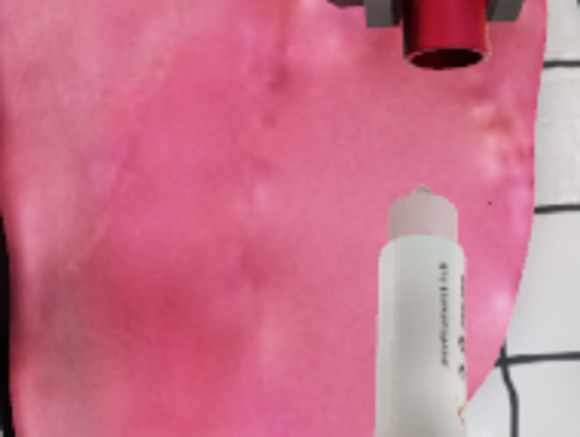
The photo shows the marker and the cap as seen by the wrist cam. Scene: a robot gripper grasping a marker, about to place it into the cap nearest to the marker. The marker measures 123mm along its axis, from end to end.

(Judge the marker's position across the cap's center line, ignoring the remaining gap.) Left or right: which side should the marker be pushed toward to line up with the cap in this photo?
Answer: right
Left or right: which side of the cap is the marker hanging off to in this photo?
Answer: left
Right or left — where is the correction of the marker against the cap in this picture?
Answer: Right
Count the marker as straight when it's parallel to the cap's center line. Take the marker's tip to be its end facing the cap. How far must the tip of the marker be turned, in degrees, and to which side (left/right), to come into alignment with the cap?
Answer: 3 degrees, left
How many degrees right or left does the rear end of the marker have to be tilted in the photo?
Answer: 3° right.
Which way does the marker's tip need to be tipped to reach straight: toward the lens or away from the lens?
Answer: Toward the lens, by 26°.
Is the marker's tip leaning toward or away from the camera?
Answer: It's leaning away from the camera.
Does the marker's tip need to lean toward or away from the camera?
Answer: It needs to lean toward the camera.
